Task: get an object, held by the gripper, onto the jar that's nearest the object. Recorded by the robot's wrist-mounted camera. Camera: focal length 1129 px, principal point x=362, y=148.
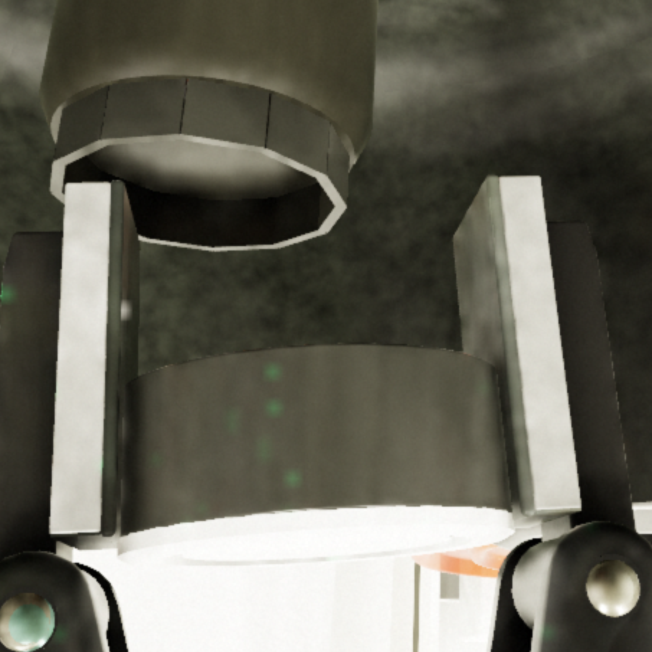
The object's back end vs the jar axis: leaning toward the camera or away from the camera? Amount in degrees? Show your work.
If it were straight, the object would be seen about 77° from end-on
It's seen about 78° from end-on
Its back end leans 78 - 77 = 1° away from the camera, so its leading end points toward the camera
So: Away, 1°
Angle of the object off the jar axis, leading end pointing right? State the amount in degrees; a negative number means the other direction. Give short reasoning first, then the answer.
Leading end at x=310, y=388
10 mm back along its center line: x=314, y=482
If it were straight, that would be at x=304, y=482
The difference has a component of 10.6 px right
At about 9.39 px/mm, that's 10.6 / 9.39 = 1.1 mm
Its back end leans asin(1.1 / 10) = 6° that way, so its leading end points left
So: -6
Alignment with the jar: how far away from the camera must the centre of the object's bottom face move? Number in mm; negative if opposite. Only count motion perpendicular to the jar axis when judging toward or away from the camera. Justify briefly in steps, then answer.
Leading end at x=310, y=388, jar at x=198, y=199
Gap along the axis ≈ 22.7 mm
Pushed straight on, it lands at x=322, y=198
Its miss has a component of 11.4 px toward the camera
Scale that way ≈ 3.21 px/mm
Offset = 11.4 / 3.21 = 3.6 mm
So: 3.6
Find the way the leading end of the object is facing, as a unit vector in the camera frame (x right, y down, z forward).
[-0.07, -0.92, 0.40]
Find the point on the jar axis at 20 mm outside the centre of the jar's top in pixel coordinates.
x=179, y=362
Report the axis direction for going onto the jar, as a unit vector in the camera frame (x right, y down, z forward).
[0.04, -0.90, 0.43]
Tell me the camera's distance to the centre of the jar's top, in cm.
13.8 cm
